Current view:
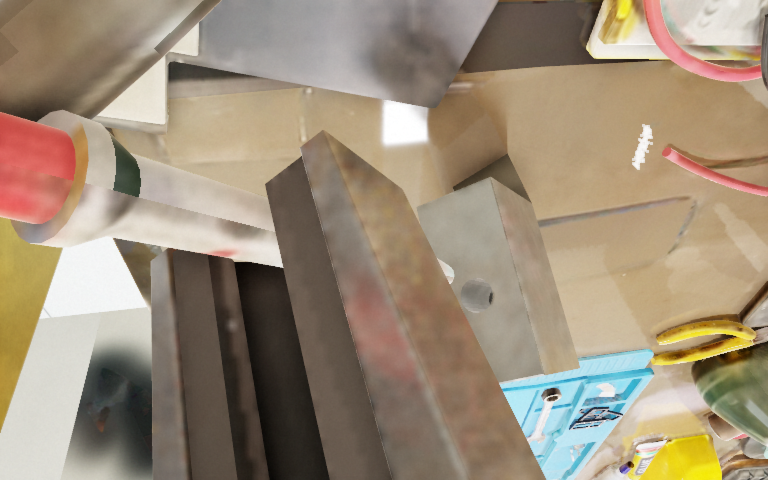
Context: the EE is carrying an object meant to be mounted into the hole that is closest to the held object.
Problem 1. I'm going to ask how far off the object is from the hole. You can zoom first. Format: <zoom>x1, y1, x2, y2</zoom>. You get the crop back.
<zoom>410, 230, 540, 360</zoom>
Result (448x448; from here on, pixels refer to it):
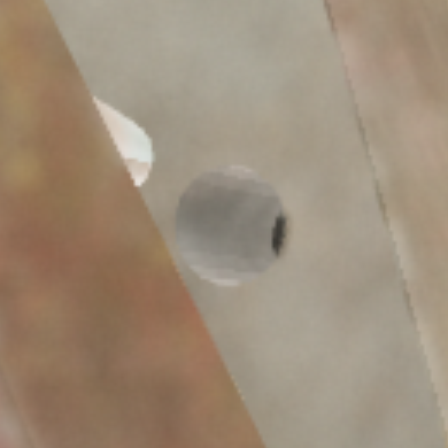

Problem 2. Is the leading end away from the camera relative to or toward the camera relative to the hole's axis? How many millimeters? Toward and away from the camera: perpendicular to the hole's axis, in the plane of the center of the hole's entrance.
2 mm toward

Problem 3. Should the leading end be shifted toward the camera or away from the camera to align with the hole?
away

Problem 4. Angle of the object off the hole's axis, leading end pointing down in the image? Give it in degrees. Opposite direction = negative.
1
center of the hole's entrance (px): x=229, y=225
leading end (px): x=117, y=156
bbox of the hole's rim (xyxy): [174, 165, 285, 285]
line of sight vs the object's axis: 23°
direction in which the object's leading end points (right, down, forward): [0.48, 0.15, 0.86]
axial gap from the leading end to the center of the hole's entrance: 28 mm
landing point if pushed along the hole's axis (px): x=253, y=185
